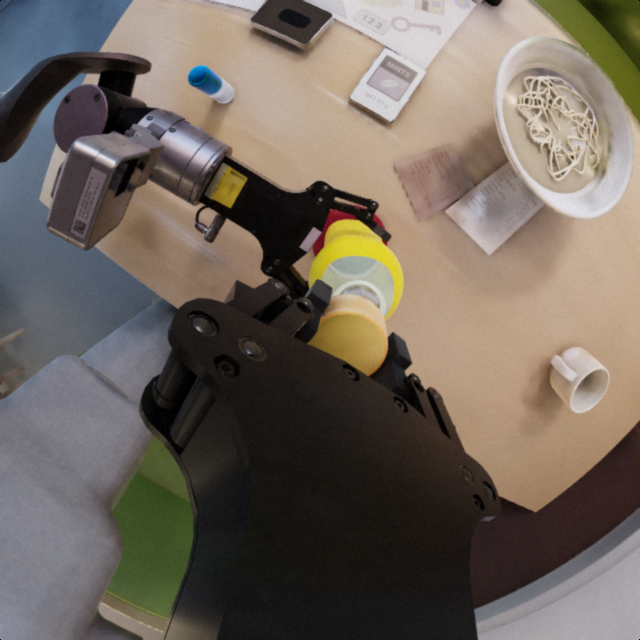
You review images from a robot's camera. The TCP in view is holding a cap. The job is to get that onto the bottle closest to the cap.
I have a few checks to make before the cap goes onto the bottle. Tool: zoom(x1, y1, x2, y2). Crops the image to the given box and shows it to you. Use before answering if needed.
zoom(260, 210, 420, 370)
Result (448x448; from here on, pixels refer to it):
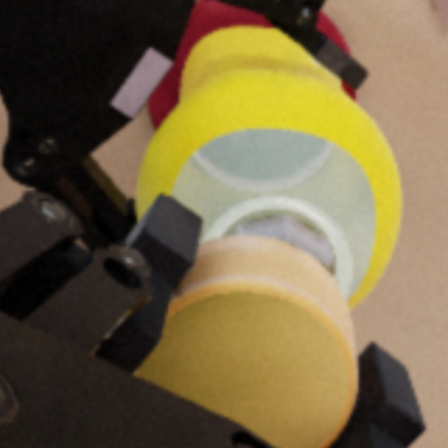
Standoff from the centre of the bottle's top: 37 mm
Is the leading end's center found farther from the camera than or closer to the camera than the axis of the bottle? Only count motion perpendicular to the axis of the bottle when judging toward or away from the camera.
Closer
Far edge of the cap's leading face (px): [248, 427]
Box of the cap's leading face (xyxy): [137, 233, 351, 427]
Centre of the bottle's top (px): [276, 298]
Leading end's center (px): [244, 335]
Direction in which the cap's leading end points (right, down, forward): [0.09, -0.40, 0.91]
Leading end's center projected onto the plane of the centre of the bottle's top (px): [245, 251]
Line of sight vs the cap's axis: 25.6°
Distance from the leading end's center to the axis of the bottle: 11 mm
